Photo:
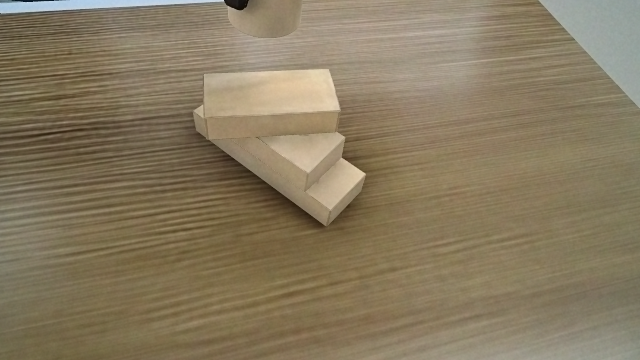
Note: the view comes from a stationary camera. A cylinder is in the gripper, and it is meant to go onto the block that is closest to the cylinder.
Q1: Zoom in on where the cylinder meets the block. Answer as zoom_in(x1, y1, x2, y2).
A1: zoom_in(170, 0, 450, 280)
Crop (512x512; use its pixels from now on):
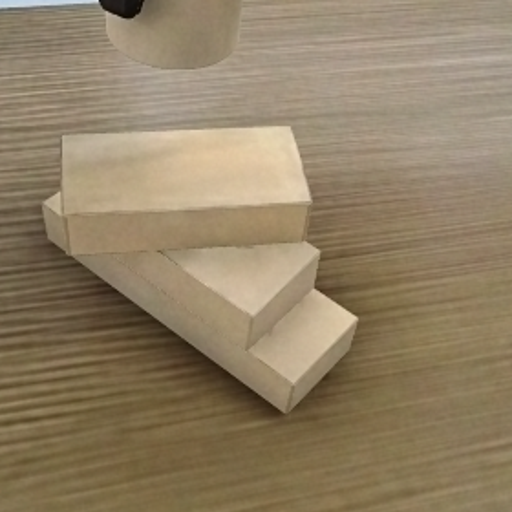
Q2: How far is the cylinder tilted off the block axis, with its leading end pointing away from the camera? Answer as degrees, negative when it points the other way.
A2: -2
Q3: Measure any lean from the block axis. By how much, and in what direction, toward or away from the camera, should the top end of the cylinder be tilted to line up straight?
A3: 2° toward the camera
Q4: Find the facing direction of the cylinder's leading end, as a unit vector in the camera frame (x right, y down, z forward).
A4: [-0.10, 0.63, 0.77]
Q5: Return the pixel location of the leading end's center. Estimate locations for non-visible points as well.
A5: (173, 32)
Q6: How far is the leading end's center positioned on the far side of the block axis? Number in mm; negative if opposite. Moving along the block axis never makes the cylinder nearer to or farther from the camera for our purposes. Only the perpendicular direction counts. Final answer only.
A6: +4
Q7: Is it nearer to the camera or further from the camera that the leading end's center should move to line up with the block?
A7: Nearer
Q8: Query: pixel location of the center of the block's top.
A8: (185, 167)
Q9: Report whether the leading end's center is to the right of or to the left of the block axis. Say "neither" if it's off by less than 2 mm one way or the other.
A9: Left
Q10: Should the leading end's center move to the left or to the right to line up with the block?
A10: Right
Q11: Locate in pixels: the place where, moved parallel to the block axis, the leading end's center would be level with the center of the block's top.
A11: (172, 156)
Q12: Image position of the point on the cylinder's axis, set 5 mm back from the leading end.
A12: (173, 11)
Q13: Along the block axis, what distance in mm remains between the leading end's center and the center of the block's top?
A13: 36 mm
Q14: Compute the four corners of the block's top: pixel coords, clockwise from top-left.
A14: (59, 131), (293, 125), (314, 204), (61, 214)
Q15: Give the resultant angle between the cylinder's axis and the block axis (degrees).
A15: 2
